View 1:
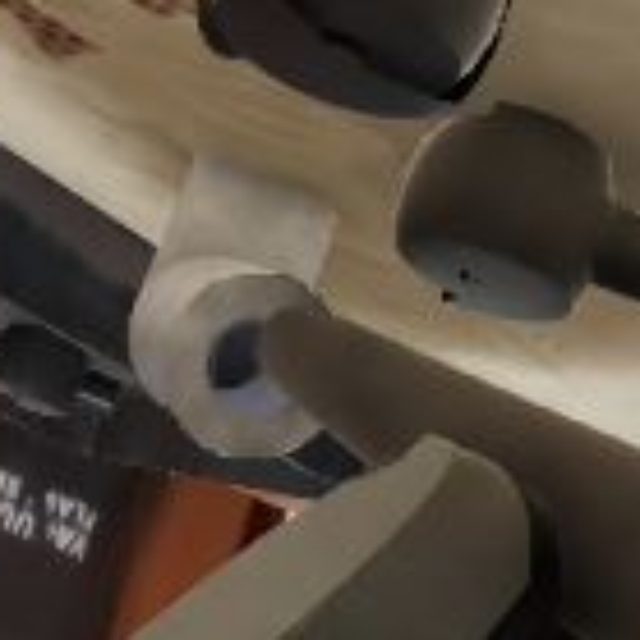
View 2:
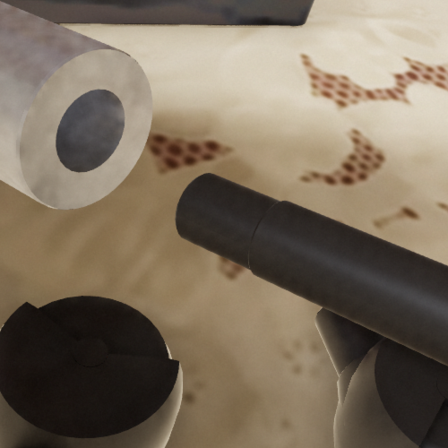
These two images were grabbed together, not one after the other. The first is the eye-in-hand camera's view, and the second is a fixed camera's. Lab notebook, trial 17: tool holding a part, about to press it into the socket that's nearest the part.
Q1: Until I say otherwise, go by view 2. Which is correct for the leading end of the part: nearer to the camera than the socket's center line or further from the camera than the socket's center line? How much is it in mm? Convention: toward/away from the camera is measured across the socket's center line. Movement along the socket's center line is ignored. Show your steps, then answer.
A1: View 2: leading end at (196, 205), socket at (91, 131)
View 1: leading end at (297, 347), socket at (255, 366)
Let g be the gap along the axis, d the offset away from view 2's camera, and s the offset downward in view 2
s ≈ 3.5 mm
In view 2 it looks 22.1 mm out along the axis: 0.73 g + 0.68 d - 0.01 s = 22.1
In view 1 it looks 3.9 mm out along the axis: 0.25 g - 0.8 d + 0.54 s = 3.9
Solving: g = 25.3 mm, d = 5.4 mm
Answer: further, 5.4 mm
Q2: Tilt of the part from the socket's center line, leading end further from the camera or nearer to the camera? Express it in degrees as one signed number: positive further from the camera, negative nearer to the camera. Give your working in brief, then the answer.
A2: If it were straight, the part would be seen about 56° from end-on
It's seen about 57° from end-on
Its back end leans 57 - 56 = 1° further from the camera, so its leading end points nearer to the camera
Answer: -1
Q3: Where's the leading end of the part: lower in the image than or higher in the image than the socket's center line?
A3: lower
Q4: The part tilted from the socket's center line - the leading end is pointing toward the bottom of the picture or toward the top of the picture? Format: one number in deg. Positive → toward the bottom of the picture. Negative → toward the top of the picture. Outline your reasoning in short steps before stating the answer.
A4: Leading end at (196, 205)
30 mm back along its center line: (341, 268)
If it were straight, that would be at (336, 276)
The difference has a component of 9.5 px toward the top of the picture
At about 6.23 px/mm, that's 9.5 / 6.23 = 1.5 mm
Its back end leans asin(1.5 / 30) = 3° that way, so its leading end points toward the bottom of the picture
Answer: 3
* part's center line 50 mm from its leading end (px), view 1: (379, 398)
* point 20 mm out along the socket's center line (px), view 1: (282, 383)
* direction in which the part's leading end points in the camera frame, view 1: [-0.24, 0.03, 0.97]
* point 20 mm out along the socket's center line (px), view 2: (168, 169)
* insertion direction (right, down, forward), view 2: [-0.81, -0.36, 0.47]
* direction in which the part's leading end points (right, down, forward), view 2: [-0.84, -0.32, 0.45]
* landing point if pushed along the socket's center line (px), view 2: (100, 156)
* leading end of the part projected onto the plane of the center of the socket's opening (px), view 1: (261, 329)
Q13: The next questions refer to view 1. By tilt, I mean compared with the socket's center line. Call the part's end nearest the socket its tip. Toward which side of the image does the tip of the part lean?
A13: Right
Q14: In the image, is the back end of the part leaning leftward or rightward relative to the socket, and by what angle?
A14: Leftward, 3°
